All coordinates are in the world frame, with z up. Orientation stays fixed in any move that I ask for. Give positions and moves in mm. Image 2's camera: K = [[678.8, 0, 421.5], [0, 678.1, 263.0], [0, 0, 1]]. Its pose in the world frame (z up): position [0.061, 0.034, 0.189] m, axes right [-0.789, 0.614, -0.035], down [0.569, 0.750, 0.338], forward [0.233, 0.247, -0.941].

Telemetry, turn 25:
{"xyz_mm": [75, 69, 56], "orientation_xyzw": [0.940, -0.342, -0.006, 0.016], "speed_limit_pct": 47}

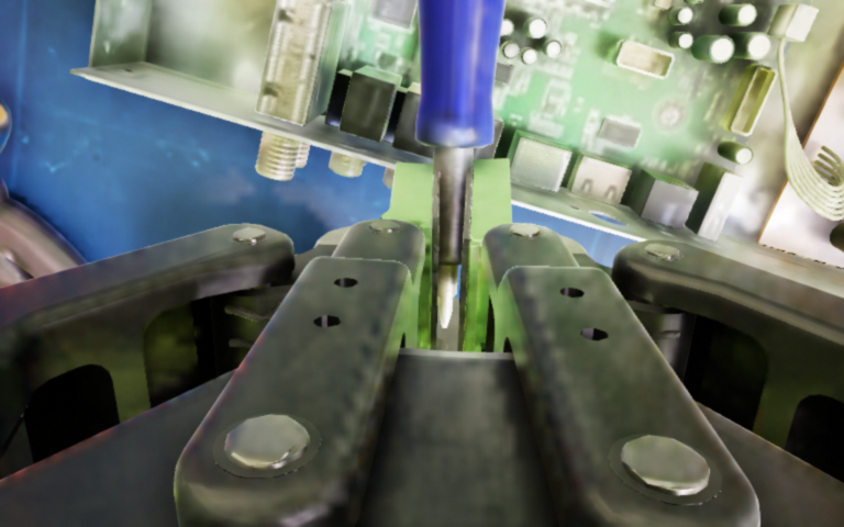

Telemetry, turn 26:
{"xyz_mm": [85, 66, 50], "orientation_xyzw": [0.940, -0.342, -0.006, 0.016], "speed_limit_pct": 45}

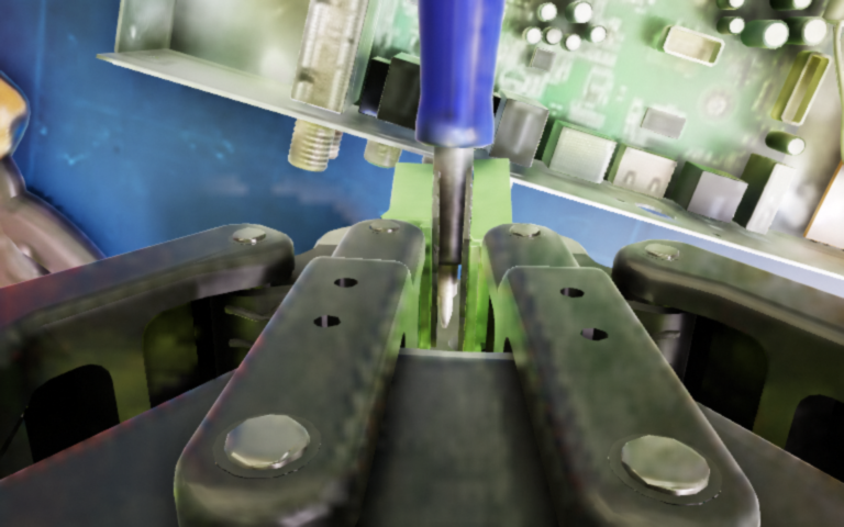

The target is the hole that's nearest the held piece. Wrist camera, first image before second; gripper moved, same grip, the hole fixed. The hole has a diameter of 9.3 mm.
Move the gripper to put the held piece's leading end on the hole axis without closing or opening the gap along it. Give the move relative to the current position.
[-4, 4, 5]

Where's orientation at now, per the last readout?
[0.940, -0.342, -0.006, 0.016]
